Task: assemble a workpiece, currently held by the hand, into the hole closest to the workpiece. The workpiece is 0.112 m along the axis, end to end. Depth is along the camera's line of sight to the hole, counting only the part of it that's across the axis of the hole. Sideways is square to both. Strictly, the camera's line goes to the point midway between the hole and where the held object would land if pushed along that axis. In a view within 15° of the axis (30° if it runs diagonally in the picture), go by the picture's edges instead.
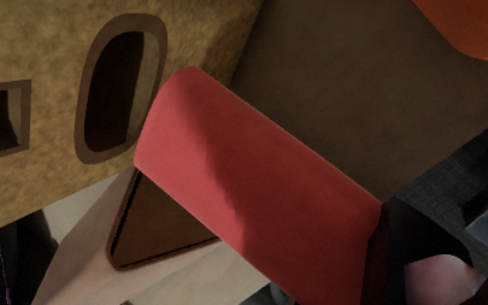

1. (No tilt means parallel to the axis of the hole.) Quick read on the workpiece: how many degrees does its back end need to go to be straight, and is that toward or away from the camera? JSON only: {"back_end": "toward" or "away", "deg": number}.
{"back_end": "toward", "deg": 6.7}

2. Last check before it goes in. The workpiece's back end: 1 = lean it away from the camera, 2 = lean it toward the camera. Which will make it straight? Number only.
2

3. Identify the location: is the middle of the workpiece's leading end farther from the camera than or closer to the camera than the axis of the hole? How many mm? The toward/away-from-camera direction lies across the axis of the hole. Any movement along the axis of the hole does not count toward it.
11.1 mm farther

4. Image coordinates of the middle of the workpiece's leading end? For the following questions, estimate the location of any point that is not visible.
(166, 119)

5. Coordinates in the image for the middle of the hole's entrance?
(123, 96)

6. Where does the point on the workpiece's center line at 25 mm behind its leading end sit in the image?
(225, 166)

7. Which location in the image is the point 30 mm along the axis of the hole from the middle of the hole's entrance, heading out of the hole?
(195, 155)

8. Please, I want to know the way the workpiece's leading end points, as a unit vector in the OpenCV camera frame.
[-0.79, -0.58, 0.18]

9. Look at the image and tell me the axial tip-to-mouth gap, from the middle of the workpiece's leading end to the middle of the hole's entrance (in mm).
9.8

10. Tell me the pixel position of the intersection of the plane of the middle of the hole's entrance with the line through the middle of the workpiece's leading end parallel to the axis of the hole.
(146, 103)

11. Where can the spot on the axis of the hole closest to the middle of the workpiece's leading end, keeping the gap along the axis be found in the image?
(145, 114)

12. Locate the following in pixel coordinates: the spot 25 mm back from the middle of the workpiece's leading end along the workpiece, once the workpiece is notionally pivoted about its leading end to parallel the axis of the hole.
(224, 165)
